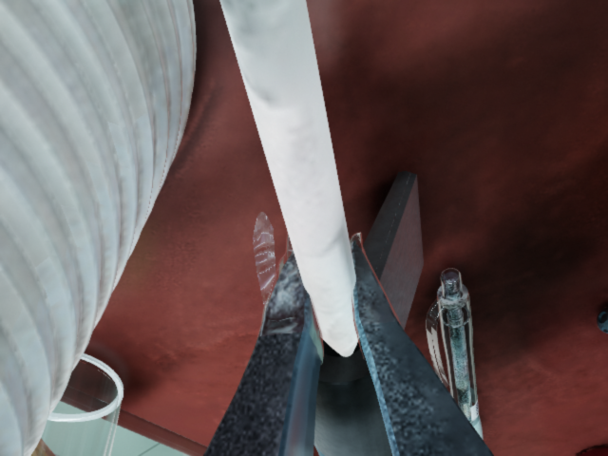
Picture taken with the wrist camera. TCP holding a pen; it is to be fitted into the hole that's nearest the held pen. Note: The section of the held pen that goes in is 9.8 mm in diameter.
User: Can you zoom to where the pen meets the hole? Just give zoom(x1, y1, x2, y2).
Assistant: zoom(220, 226, 450, 456)
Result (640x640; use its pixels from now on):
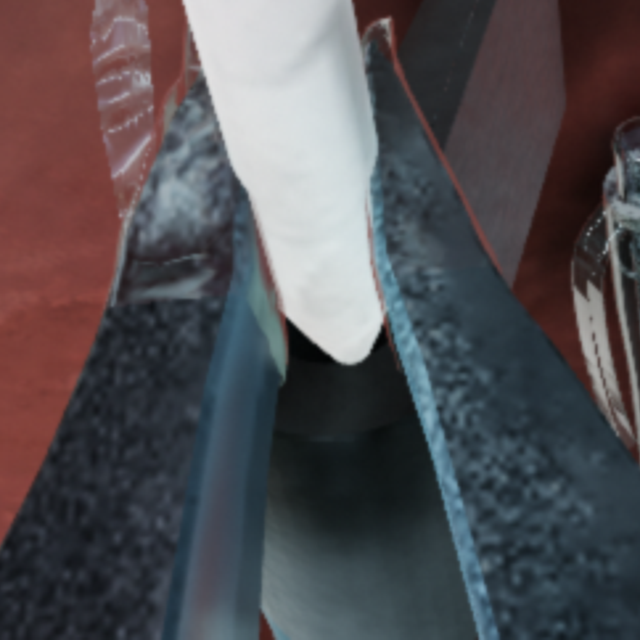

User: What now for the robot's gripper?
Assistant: Tilt the pen's tail end 8.6° to the far side, pivoting on its leading end. Move the pen 6.5 mm to the far side. Then push it straight in.

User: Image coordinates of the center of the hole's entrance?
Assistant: (333, 298)

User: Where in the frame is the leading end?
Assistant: (349, 343)

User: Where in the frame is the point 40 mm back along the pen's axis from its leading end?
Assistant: (279, 47)

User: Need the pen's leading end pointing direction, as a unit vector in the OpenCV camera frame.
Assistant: [0.15, 0.59, 0.79]

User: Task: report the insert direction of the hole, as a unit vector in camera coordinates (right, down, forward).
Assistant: [0.17, 0.70, 0.69]

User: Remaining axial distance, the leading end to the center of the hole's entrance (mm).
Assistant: 2.4 mm

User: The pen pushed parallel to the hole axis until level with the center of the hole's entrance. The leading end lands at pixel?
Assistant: (353, 361)
